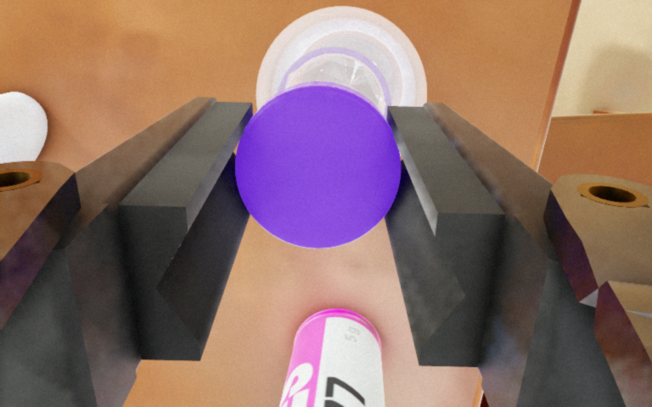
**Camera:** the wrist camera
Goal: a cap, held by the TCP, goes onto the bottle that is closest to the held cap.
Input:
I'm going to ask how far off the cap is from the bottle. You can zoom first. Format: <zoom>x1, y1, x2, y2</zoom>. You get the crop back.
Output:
<zoom>190, 10, 470, 290</zoom>
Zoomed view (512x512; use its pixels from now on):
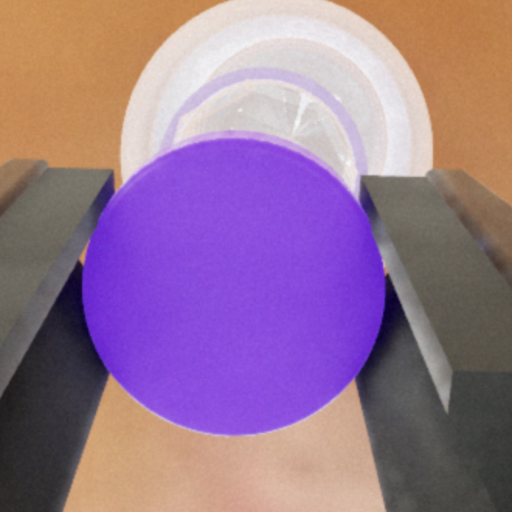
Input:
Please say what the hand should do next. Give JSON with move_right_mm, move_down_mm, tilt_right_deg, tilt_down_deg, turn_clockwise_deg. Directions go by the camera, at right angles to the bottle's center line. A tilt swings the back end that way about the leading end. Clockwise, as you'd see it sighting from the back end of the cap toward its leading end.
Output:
{"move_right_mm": 1.3, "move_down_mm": -8.9, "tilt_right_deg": -4, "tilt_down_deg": 0, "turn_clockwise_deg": 0}
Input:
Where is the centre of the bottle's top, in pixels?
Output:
(258, 182)
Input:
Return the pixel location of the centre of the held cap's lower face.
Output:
(235, 275)
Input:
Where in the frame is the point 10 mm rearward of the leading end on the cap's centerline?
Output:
(233, 292)
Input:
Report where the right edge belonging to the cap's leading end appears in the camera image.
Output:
(377, 275)
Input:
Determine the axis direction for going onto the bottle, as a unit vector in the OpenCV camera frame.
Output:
[0.06, -0.25, 0.97]
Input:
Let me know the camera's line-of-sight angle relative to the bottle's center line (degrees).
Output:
5
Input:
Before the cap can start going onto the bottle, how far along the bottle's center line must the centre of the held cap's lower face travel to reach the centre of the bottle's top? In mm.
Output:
Can't tell exactly when looking along the axis: probably 19 to 33 mm. A look from the side would help.
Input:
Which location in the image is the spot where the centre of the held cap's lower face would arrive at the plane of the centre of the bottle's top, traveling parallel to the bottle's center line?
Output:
(248, 246)
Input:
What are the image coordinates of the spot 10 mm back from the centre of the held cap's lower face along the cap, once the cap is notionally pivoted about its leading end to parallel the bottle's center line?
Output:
(228, 291)
